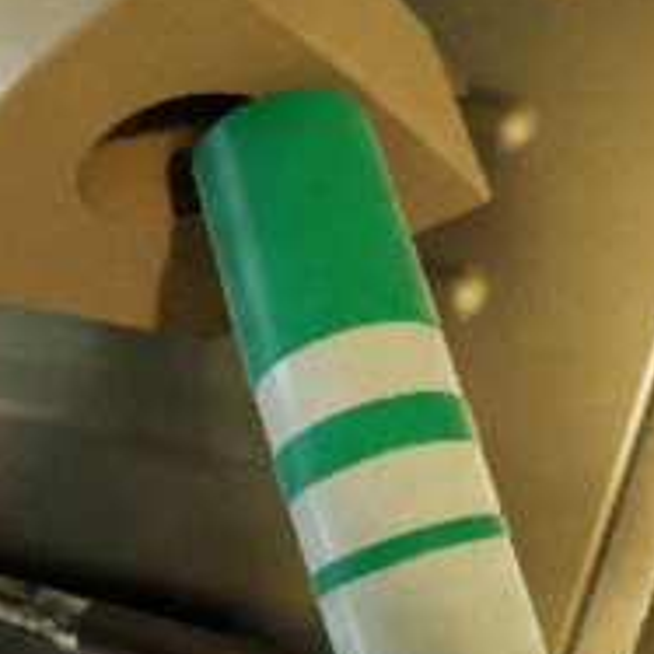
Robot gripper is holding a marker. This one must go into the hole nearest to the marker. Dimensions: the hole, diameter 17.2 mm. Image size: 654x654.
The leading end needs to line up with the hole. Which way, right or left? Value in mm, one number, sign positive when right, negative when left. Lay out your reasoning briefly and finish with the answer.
Leading end at (280, 143), hole at (183, 162)
Gap along the axis ≈ 0.3 mm
Pushed straight in, it lands at (279, 140)
Its miss has a component of 99.2 px right
Scale that way ≈ 12.67 px/mm
Offset = 99.2 / 12.67 = 7.8 mm
Final answer: -7.8
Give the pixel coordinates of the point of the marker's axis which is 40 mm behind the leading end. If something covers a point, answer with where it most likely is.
(423, 598)
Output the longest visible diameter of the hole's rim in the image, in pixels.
219 px
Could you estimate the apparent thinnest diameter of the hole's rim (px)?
117 px
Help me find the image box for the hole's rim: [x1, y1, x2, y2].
[77, 92, 288, 222]
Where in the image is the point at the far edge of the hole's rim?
(201, 212)
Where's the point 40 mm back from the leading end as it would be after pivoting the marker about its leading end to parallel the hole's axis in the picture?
(415, 601)
